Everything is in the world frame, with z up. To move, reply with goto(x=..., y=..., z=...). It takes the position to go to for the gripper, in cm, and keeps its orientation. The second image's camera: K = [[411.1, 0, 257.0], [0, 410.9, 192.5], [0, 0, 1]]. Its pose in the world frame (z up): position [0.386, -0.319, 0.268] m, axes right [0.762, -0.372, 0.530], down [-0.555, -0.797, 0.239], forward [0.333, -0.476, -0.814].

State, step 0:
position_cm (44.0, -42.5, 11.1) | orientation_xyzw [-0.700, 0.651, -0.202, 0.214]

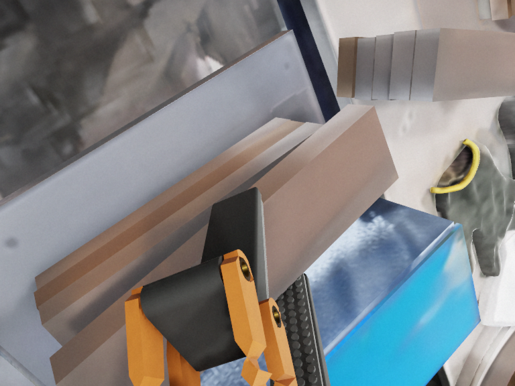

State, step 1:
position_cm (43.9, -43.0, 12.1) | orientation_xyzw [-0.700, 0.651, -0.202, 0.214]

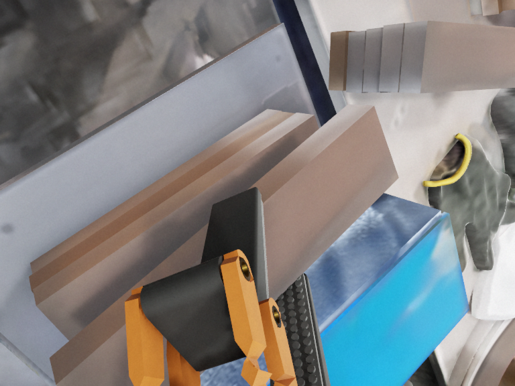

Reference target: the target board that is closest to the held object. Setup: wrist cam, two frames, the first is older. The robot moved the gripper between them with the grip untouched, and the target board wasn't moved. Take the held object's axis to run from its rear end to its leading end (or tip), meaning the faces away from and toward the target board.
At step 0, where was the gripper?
(44.0, -42.5, 11.1)
